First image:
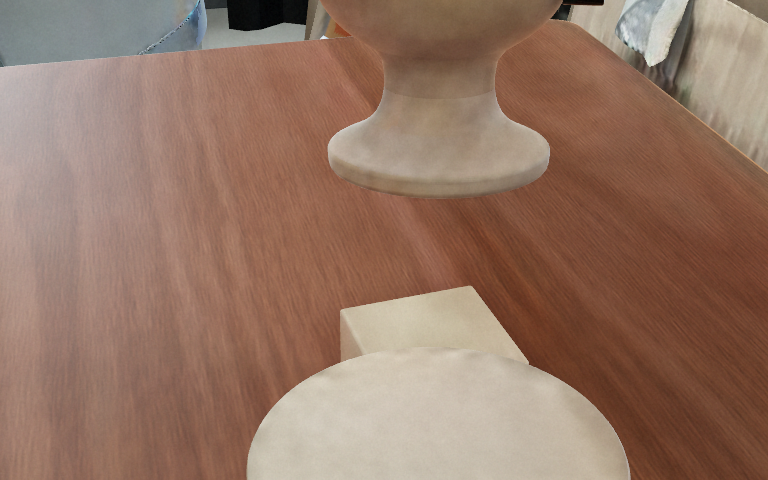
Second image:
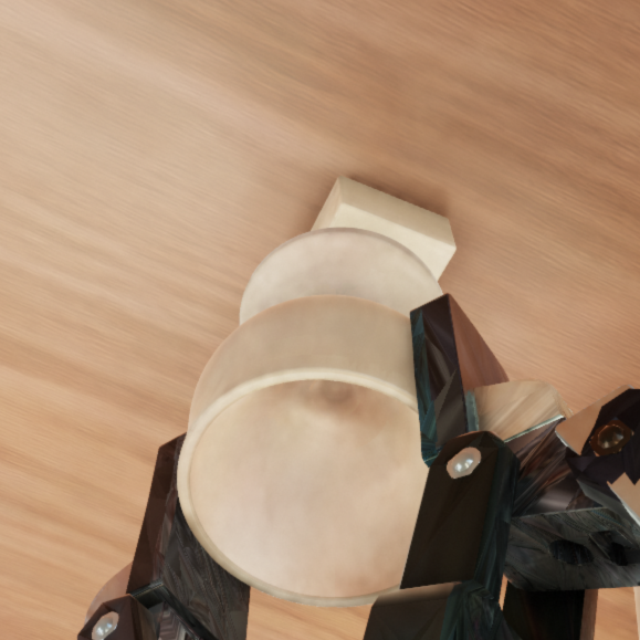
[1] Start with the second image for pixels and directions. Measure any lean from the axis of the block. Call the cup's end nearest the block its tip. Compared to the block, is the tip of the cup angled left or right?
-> Right.
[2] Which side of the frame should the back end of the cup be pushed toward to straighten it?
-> Right
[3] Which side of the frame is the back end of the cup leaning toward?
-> Left
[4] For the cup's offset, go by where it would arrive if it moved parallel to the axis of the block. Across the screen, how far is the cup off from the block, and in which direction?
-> 7.0 mm to the left
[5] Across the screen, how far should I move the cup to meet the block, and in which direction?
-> 7.0 mm to the right
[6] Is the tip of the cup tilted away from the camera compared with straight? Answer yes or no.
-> yes
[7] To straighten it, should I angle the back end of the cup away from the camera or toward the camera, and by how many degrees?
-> Away from the camera, 5 degrees
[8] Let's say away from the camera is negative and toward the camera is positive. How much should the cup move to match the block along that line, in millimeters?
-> -9.7 mm
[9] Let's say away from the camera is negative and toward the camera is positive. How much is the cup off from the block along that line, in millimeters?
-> +9.7 mm
